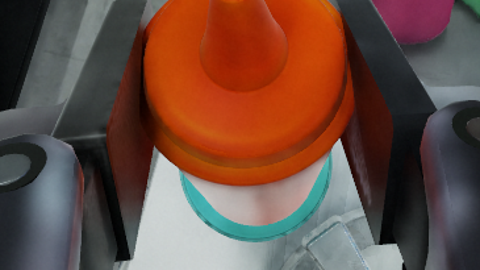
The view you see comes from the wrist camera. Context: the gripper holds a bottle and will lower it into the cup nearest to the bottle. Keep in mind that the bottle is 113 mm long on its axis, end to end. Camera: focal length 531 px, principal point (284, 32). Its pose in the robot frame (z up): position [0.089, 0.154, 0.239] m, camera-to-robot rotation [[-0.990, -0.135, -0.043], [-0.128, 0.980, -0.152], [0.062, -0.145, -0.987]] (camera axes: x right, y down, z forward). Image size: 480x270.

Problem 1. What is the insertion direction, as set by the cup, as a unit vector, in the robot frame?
[0.00, 0.00, -1.00]

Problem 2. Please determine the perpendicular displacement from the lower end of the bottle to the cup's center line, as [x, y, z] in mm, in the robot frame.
[0.1, 0.2, 0.0]

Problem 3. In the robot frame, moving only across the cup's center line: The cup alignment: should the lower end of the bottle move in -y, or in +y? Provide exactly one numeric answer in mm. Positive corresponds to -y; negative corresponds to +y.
-0.2

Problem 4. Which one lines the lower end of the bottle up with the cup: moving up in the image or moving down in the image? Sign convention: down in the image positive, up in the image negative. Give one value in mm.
0.1

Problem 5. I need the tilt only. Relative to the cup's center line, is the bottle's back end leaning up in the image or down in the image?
Up

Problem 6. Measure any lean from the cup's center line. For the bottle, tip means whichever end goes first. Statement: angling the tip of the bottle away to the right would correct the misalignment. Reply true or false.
false

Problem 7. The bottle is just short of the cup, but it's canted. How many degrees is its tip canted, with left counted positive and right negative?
-2°
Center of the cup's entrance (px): (256, 162)
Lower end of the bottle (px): (257, 163)
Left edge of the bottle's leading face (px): (197, 164)
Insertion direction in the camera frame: [-0.06, 0.14, 0.99]
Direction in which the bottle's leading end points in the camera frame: [-0.03, 0.40, 0.92]
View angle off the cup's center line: 5°

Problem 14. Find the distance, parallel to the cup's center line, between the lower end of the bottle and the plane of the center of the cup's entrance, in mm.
Can't tell exactly when looking along the axis: about 2 to 20 mm. A side view would help.
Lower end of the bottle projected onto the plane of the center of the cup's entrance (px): (256, 161)
